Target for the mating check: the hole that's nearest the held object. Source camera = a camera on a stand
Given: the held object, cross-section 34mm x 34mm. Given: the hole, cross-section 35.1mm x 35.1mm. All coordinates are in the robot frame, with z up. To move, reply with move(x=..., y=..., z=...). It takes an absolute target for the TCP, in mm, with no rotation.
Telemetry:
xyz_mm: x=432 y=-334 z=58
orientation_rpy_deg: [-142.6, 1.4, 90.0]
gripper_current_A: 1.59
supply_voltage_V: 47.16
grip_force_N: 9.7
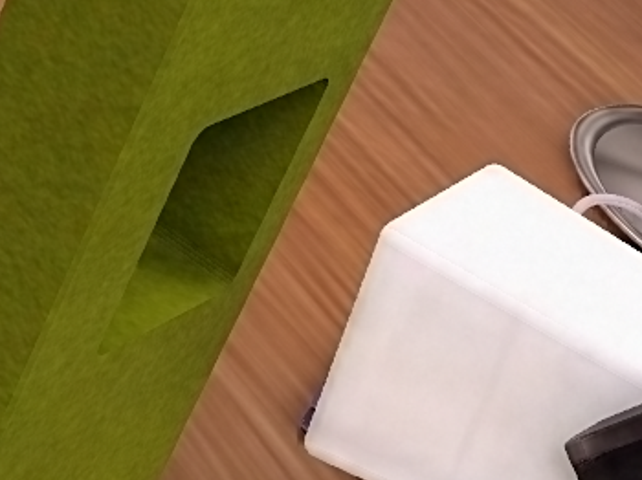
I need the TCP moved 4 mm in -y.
move(x=432, y=-338, z=58)
